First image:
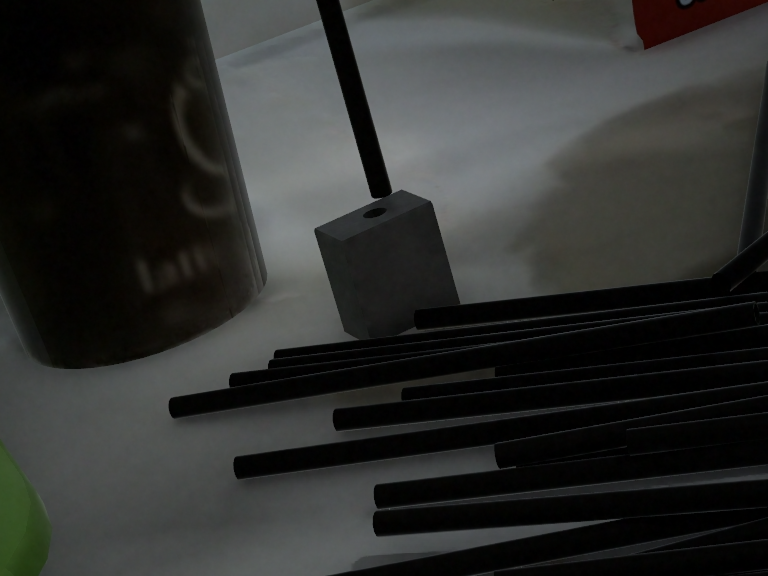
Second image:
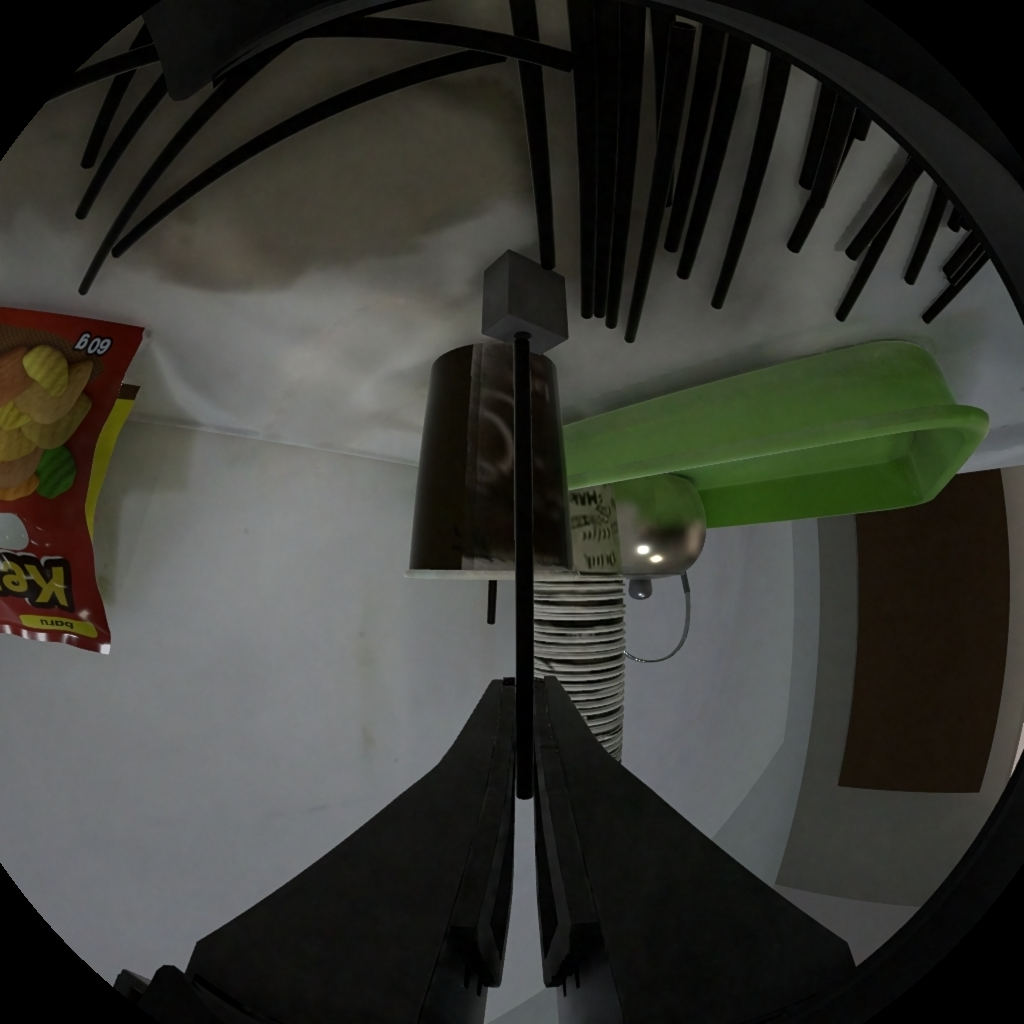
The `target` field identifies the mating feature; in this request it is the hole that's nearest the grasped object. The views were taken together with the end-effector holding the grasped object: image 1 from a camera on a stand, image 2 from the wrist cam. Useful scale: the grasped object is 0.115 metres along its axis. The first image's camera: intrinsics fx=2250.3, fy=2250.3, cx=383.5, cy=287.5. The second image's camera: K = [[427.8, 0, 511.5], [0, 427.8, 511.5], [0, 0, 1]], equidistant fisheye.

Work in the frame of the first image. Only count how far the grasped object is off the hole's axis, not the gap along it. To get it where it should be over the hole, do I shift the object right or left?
left

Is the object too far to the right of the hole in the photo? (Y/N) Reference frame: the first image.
Y

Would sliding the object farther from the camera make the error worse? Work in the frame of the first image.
No

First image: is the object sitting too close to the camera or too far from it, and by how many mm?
too close to the camera, 1 mm
